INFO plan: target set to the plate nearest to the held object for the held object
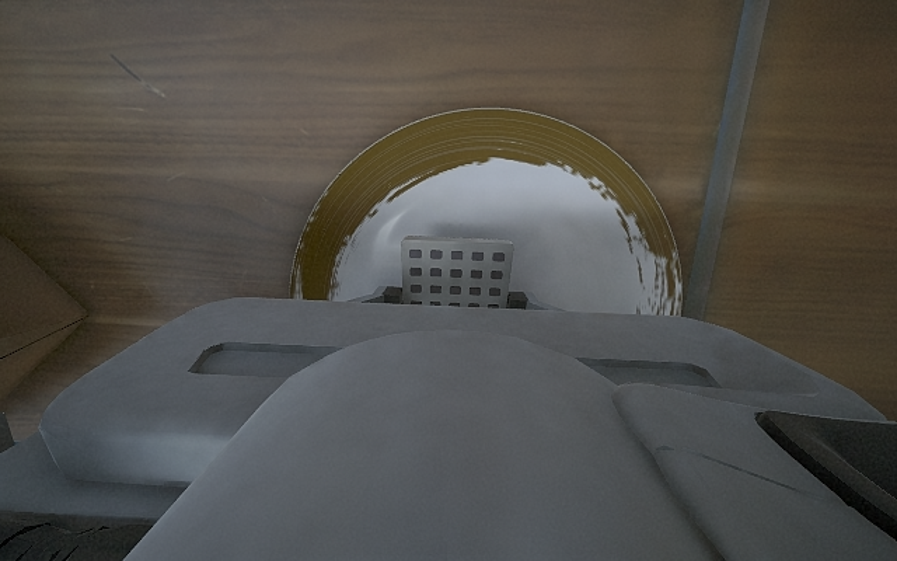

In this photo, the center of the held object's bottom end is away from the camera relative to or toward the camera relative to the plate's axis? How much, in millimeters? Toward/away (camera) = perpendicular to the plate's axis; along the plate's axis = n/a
Toward, 22.1 mm
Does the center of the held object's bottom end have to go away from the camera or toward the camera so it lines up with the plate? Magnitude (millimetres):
Away, 22.1 mm
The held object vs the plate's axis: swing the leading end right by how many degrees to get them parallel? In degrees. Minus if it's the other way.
-3
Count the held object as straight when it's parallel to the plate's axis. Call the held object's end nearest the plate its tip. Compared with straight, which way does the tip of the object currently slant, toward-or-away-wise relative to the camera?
Toward the camera
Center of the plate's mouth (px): (483, 320)
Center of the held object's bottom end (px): (454, 302)
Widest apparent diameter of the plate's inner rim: 386 px
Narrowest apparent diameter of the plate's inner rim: 367 px
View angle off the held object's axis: 29°
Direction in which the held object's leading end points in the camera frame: [0.03, -0.43, 0.90]
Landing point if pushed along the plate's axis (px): (454, 293)
